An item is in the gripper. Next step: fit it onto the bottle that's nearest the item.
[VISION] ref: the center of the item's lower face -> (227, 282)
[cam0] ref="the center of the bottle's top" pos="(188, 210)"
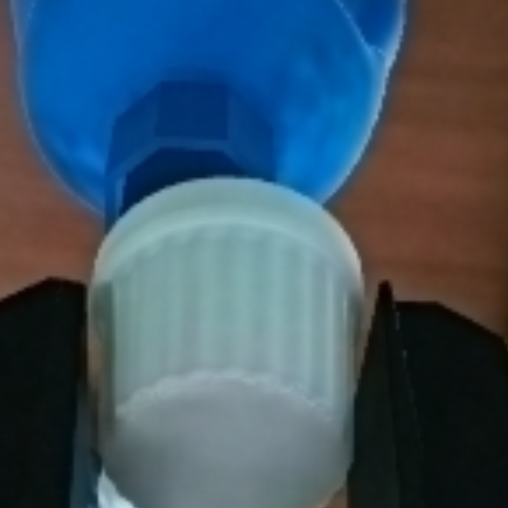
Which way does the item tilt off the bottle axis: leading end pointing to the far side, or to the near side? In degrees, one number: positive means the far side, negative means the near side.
0
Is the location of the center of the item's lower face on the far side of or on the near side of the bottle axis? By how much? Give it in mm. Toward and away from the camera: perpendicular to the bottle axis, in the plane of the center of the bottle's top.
near side, 4.7 mm
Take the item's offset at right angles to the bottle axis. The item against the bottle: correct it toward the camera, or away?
away
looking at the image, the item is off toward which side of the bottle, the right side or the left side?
the right side
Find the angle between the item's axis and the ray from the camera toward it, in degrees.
39°
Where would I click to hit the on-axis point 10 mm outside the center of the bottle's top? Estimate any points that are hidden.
(185, 265)
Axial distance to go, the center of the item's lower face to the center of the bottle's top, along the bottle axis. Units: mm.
18.3 mm
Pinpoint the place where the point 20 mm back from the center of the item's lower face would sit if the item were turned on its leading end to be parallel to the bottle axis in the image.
(226, 432)
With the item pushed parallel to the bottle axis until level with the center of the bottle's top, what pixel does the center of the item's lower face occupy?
(228, 177)
